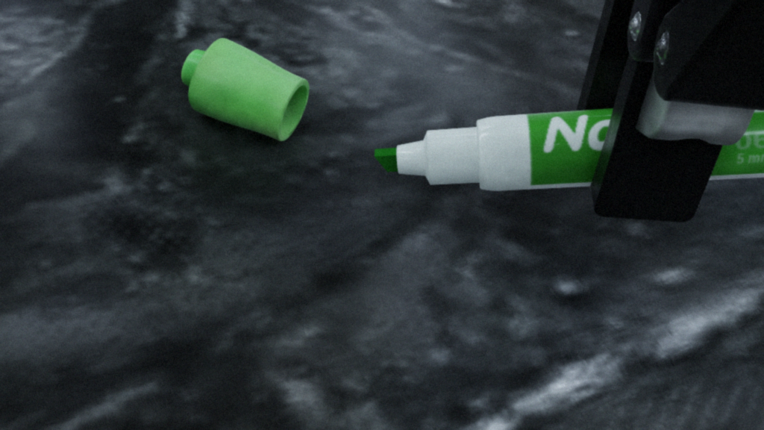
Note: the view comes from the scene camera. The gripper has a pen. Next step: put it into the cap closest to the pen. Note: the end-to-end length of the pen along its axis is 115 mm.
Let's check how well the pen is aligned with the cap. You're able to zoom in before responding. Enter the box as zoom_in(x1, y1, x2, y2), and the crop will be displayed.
zoom_in(230, 40, 620, 430)
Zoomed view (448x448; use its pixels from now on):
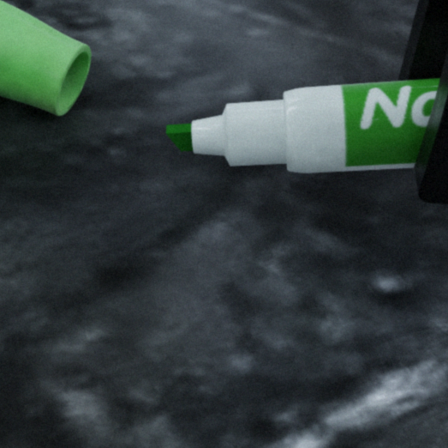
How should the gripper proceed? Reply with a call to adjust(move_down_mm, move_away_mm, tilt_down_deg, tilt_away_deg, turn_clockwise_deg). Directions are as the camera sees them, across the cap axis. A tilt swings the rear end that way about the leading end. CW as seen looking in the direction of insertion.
adjust(-2.5, 4.8, 27, -5, 0)
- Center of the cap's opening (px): [74, 81]
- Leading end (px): [167, 134]
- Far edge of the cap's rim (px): [82, 84]
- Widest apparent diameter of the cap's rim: 63 px
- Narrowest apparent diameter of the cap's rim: 19 px
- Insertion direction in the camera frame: [-0.90, -0.40, 0.17]
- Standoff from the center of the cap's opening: 23.2 mm
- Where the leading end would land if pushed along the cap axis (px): [62, 89]
